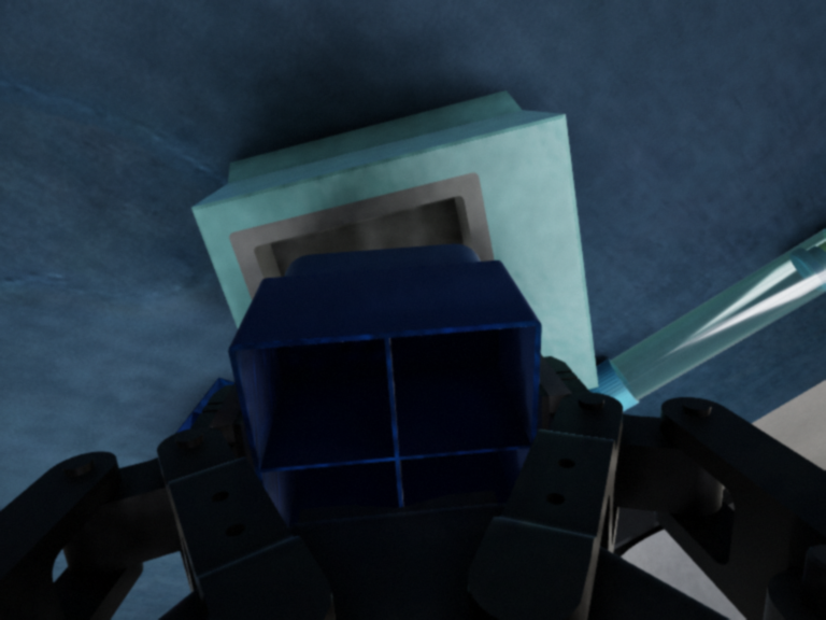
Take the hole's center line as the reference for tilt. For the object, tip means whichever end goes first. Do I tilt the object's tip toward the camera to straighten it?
No.
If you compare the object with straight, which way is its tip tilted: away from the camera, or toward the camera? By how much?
Toward the camera, 3 degrees
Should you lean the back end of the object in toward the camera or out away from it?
toward
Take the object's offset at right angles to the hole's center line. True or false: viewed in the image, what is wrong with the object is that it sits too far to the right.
True
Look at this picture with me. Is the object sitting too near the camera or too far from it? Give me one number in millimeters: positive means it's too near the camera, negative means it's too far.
-5.1 mm
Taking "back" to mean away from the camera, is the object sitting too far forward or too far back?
too far back
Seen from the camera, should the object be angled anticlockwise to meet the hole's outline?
Yes
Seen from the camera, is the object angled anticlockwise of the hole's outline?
No
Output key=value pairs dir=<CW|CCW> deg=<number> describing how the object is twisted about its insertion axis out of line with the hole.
dir=CW deg=10
